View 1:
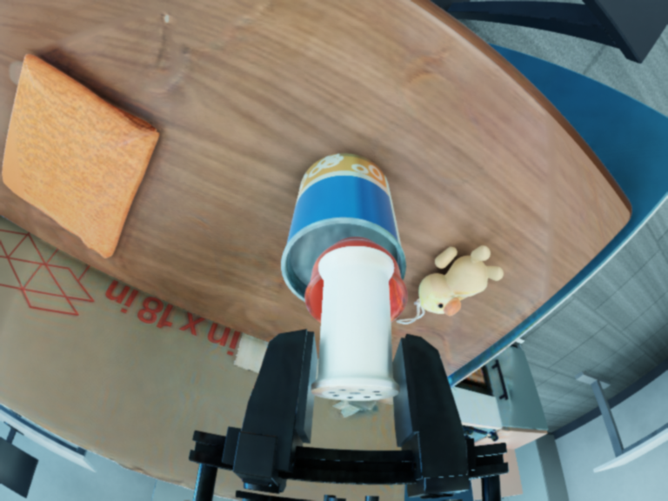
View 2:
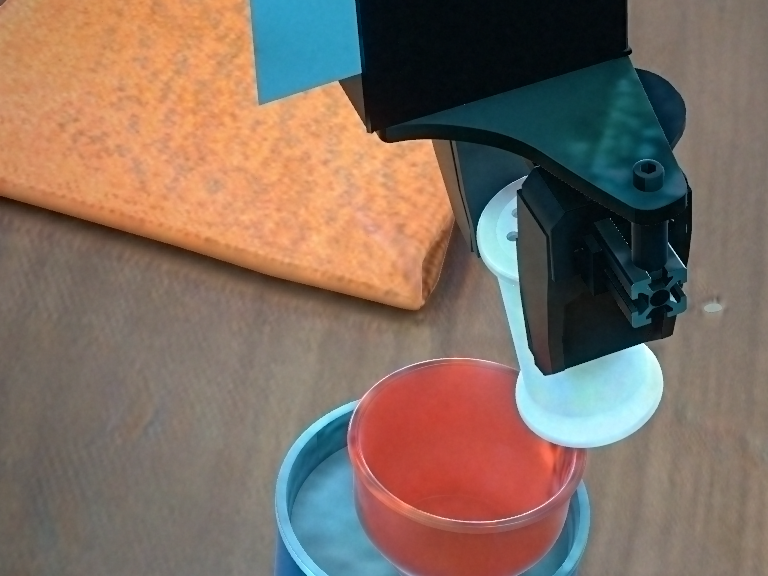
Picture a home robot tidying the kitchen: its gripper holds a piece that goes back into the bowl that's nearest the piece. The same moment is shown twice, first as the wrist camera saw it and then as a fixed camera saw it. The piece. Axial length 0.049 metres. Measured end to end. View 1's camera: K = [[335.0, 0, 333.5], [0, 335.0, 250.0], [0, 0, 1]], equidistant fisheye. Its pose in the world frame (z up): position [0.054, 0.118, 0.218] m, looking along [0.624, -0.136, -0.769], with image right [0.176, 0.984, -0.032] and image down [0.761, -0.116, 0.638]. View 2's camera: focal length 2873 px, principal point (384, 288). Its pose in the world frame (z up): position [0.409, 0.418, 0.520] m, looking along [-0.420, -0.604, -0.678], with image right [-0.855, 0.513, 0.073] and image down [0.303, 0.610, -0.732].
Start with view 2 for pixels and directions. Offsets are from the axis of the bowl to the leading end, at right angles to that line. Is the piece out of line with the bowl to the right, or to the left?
right
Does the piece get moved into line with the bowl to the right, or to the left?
left
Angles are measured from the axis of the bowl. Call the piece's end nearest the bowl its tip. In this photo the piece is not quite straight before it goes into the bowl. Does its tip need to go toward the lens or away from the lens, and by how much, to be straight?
Toward the lens, 8°
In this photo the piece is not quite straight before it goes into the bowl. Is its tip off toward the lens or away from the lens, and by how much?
Away from the lens, 8°
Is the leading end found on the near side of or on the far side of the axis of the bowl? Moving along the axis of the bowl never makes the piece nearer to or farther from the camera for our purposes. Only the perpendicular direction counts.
Far side
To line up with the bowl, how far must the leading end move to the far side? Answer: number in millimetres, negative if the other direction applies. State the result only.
-13.9
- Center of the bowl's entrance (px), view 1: (356, 302)
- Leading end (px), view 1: (356, 267)
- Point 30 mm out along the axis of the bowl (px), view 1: (357, 358)
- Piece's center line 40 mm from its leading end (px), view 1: (355, 368)
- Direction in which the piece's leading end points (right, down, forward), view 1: [0.04, -0.82, 0.56]
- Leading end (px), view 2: (589, 390)
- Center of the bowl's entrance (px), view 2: (467, 439)
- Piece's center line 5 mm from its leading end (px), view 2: (586, 374)
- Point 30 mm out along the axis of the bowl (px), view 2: (482, 329)
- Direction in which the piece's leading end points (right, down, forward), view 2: [0.19, 0.66, 0.73]
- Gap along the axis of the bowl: 4.9 mm
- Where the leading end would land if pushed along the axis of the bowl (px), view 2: (586, 407)
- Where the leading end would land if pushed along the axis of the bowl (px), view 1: (356, 259)
